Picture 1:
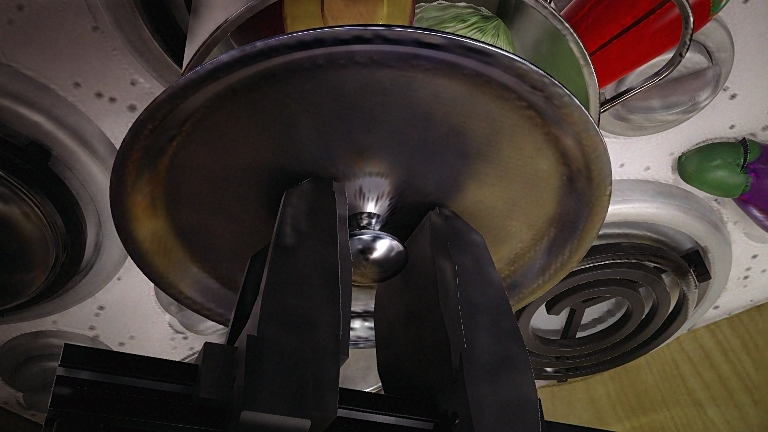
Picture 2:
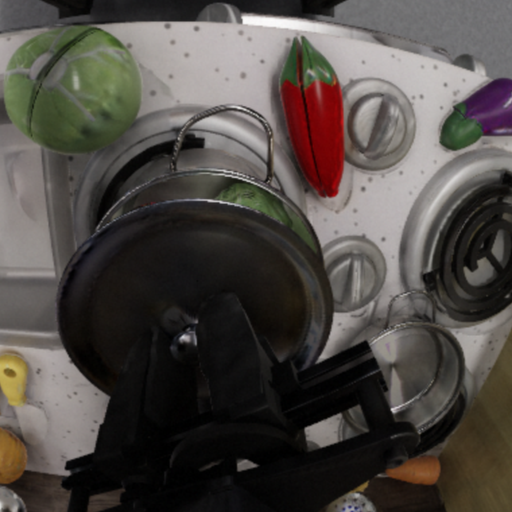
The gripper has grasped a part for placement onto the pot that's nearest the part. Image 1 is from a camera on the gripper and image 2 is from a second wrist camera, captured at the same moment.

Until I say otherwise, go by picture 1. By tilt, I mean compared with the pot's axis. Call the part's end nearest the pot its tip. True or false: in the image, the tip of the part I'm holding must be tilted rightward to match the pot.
False

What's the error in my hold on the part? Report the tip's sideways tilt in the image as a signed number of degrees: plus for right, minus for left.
3°

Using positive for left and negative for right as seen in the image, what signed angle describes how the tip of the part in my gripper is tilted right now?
-3°

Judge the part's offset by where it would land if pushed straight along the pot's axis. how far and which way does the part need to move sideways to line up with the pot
6.3 mm right

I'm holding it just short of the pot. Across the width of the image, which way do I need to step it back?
To the right.

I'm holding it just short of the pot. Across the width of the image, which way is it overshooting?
To the left.

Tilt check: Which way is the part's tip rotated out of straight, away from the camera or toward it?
The tip is rotated 3° toward the camera.

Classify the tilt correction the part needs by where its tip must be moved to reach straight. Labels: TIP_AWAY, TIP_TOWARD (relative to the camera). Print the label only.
TIP_AWAY

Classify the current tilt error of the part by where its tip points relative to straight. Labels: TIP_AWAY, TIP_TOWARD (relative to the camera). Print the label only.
TIP_TOWARD

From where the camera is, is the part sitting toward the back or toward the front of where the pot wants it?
front
